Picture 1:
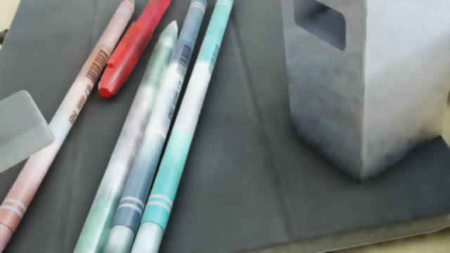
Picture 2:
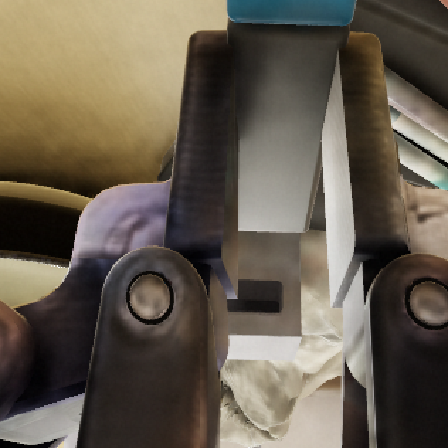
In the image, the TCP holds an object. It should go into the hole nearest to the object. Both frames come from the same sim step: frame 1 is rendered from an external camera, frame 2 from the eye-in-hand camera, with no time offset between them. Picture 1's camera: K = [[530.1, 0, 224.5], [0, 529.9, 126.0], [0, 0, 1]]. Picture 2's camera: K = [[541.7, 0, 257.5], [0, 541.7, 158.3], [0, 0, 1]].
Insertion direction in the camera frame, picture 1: [0.83, -0.45, 0.33]
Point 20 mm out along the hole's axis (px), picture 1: (263, 46)
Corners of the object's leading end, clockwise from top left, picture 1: (24, 86), (37, 106), (58, 143), (45, 121)
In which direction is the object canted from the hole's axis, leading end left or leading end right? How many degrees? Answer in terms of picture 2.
Left, 1°
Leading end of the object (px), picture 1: (41, 113)
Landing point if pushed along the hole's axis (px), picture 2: (262, 318)
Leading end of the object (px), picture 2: (270, 220)
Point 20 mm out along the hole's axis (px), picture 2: (251, 277)
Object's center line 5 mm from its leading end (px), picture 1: (21, 124)
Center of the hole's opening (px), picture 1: (318, 19)
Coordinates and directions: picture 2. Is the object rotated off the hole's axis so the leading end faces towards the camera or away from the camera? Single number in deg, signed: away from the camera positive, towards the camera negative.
-5
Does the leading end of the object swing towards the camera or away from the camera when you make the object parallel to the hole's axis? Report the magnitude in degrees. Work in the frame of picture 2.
Away, 5°
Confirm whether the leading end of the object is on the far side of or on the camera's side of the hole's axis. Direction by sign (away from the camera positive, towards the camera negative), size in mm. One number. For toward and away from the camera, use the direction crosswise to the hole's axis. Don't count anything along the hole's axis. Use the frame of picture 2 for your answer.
-8.1
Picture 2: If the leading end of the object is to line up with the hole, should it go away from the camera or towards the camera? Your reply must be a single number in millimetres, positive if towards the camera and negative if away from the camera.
-8.1
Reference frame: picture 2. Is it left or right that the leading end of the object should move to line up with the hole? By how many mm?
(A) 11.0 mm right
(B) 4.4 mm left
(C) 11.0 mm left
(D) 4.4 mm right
B
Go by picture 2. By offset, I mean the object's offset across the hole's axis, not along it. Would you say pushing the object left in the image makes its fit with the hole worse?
No
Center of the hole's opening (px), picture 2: (251, 295)
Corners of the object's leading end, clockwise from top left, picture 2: (232, 207), (307, 209), (308, 235), (231, 232)
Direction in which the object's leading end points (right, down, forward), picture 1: [0.82, -0.50, 0.27]
